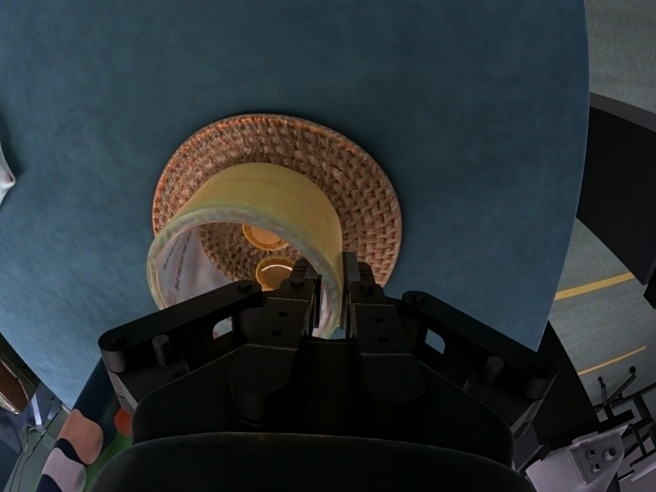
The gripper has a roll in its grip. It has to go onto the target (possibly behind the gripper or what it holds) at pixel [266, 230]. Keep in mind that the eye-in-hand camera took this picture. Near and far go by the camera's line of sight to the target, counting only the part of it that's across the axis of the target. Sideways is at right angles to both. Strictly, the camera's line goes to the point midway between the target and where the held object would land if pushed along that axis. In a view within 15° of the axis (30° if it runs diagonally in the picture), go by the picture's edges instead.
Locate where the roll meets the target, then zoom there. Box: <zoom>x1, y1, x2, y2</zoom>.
<zoom>150, 100, 410, 360</zoom>
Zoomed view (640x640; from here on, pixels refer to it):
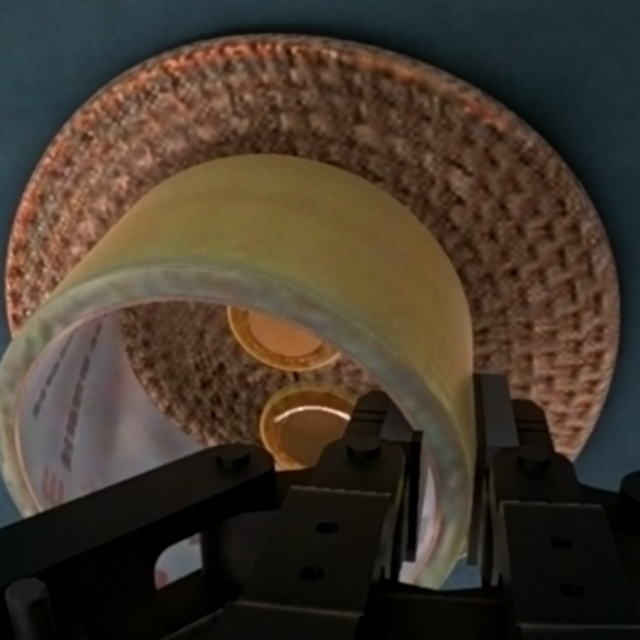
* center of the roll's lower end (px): (276, 341)
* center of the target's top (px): (287, 322)
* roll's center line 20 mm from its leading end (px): (256, 391)
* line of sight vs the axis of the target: 32.5°
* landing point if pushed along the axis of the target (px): (277, 337)

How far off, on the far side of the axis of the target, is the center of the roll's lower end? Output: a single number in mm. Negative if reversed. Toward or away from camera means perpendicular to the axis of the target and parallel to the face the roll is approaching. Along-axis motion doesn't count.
4.9

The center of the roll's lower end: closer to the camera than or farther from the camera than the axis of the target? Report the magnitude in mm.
4.9 mm farther

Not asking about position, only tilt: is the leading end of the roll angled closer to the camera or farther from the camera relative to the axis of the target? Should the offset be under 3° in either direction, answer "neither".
neither

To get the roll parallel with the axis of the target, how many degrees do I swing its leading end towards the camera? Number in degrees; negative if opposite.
0.5

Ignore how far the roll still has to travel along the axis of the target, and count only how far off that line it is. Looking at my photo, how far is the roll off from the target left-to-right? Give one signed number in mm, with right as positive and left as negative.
-0.7 mm
